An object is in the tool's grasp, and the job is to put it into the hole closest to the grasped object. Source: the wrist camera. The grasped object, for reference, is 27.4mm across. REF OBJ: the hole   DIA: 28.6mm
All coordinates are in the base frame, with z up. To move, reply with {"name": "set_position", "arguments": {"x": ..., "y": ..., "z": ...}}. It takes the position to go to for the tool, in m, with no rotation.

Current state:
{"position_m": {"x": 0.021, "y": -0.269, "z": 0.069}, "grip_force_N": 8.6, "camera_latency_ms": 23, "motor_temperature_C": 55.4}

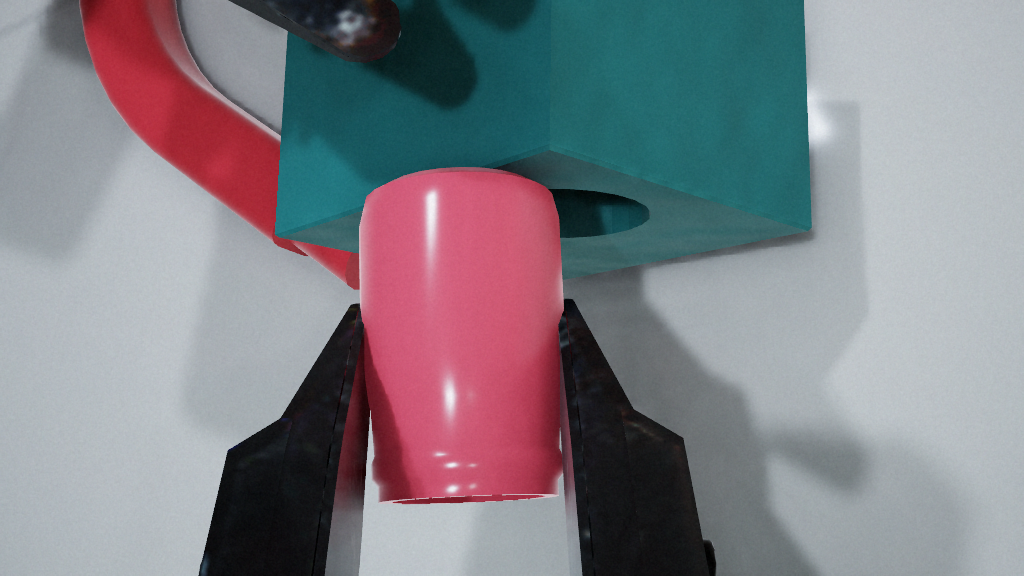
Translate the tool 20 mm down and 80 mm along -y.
{"name": "set_position", "arguments": {"x": 0.021, "y": -0.349, "z": 0.049}}
